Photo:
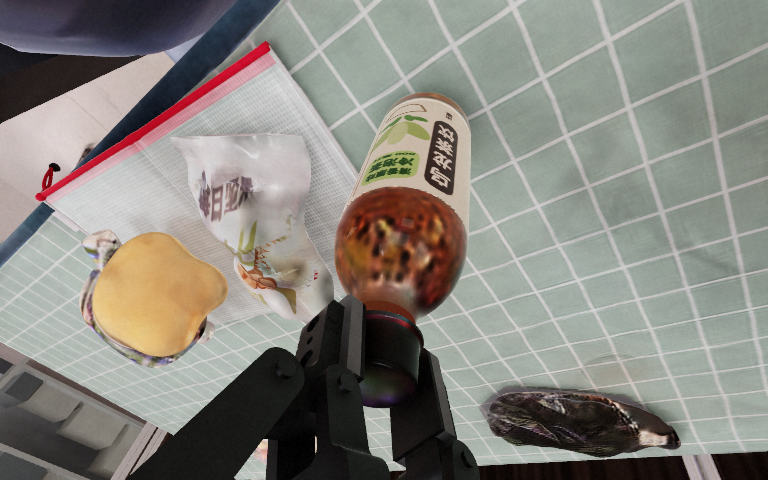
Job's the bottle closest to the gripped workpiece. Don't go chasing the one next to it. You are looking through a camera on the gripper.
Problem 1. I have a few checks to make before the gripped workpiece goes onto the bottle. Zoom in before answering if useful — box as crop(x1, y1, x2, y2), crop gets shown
crop(300, 270, 460, 430)
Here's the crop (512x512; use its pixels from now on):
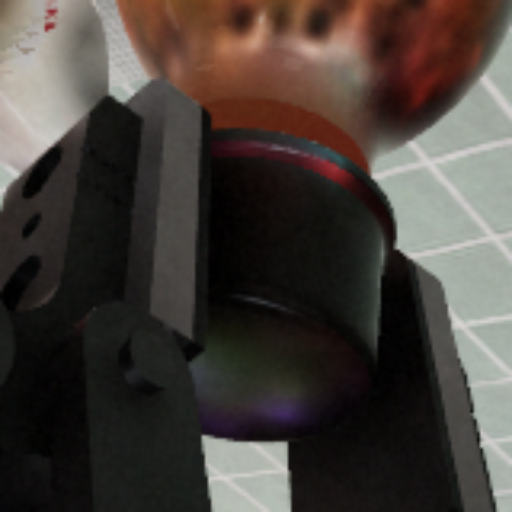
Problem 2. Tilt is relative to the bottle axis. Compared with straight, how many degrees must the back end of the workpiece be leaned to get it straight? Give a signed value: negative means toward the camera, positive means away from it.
+3°
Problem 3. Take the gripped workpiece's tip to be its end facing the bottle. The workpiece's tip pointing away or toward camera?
away
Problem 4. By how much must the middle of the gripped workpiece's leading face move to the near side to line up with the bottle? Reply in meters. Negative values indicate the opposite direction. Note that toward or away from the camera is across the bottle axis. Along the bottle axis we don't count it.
-0.0004
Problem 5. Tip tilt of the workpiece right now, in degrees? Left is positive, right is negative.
+3°
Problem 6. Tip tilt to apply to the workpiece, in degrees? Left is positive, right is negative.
-3°
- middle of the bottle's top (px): [267, 165]
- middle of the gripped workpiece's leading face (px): [258, 218]
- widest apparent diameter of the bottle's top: 208 px
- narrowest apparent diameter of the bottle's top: 123 px
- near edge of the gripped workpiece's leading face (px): [277, 129]
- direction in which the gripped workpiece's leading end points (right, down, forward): [0.12, -0.62, 0.77]
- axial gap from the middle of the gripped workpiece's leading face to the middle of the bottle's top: 0.0082 m
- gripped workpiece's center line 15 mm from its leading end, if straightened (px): [233, 330]
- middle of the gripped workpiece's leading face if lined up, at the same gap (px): [255, 219]
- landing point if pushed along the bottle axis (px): [270, 164]
